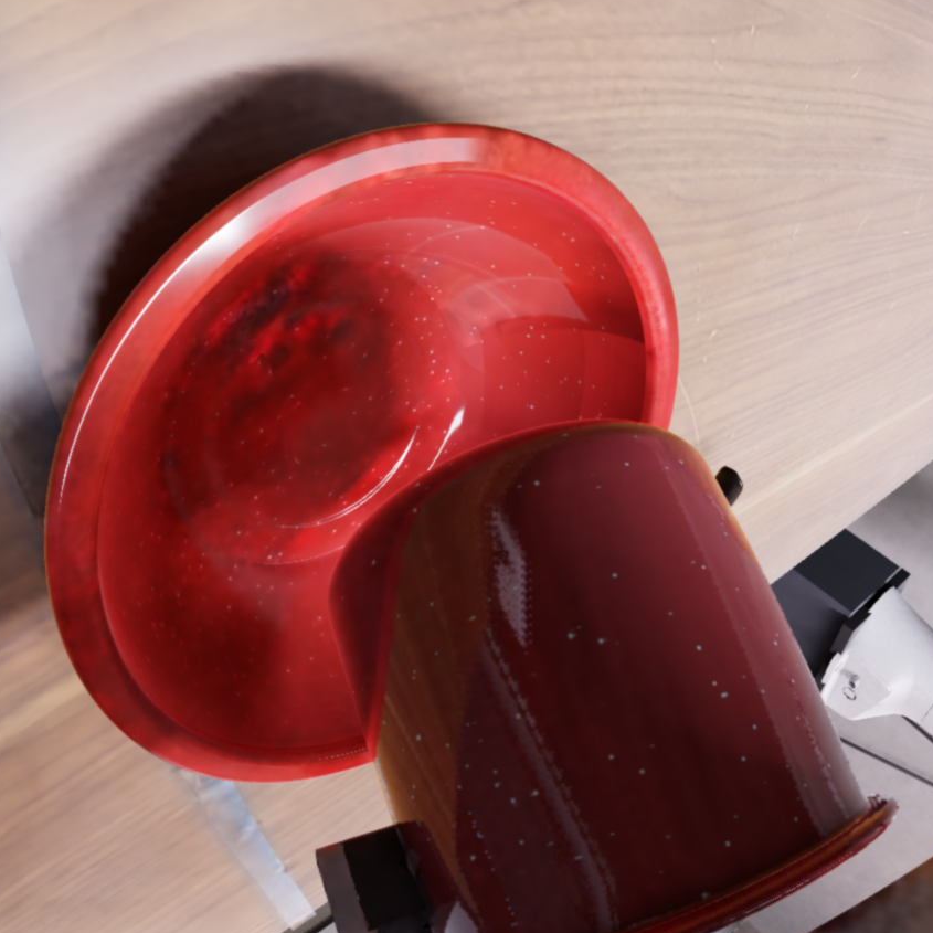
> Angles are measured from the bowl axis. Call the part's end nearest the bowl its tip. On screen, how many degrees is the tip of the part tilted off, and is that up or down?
26°, up
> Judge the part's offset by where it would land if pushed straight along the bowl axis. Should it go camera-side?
Yes.
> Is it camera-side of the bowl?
No.
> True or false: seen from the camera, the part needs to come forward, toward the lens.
True
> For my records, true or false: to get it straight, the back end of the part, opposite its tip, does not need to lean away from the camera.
True
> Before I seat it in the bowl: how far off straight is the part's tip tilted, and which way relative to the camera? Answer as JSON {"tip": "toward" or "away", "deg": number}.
{"tip": "toward", "deg": 9}
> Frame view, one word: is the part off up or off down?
up
